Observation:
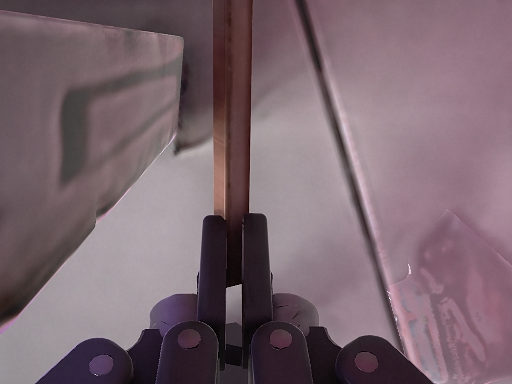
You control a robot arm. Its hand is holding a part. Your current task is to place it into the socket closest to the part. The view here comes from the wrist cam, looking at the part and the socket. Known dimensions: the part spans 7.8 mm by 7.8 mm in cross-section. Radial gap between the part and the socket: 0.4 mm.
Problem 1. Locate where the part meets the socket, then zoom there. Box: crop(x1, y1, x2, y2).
crop(130, 114, 400, 384)
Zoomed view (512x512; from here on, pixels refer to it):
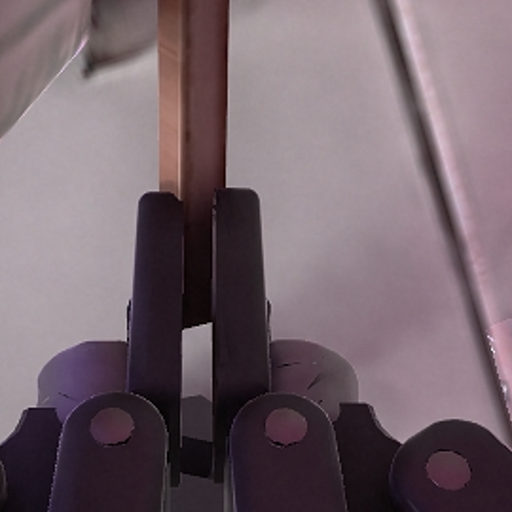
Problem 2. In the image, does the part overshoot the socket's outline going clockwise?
No.
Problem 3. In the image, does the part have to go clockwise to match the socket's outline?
Yes.
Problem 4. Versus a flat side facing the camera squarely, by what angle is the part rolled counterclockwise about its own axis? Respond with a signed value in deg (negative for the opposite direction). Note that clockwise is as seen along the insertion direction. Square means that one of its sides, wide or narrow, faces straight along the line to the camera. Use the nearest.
27
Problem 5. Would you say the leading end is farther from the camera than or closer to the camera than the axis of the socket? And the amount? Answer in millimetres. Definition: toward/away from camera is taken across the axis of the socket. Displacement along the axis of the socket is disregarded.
Closer, 3.6 mm
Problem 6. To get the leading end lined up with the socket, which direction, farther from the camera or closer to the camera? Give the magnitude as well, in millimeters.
Farther, 3.6 mm
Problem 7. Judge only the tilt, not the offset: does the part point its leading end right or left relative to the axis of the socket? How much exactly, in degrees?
Right, 13°
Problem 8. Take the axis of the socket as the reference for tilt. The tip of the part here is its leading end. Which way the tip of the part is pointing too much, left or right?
It points too much to the right.
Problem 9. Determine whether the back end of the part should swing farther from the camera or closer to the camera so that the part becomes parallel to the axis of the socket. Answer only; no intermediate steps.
Closer
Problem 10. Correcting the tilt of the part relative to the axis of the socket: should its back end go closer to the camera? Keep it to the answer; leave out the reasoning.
Yes
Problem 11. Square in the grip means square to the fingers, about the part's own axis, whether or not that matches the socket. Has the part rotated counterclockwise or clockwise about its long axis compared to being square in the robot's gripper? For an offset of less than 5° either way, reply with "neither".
Counterclockwise
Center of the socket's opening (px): (192, 456)
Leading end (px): (191, 315)
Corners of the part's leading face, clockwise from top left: (158, 309), (202, 298), (225, 320), (179, 332)
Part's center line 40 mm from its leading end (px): (192, 69)
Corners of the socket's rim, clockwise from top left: (170, 433), (218, 443), (214, 480), (164, 469)
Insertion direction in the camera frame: [-0.22, 0.84, 0.50]
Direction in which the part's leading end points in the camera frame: [-0.02, 0.93, 0.36]
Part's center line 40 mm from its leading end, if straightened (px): (248, 93)
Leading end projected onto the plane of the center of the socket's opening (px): (153, 462)
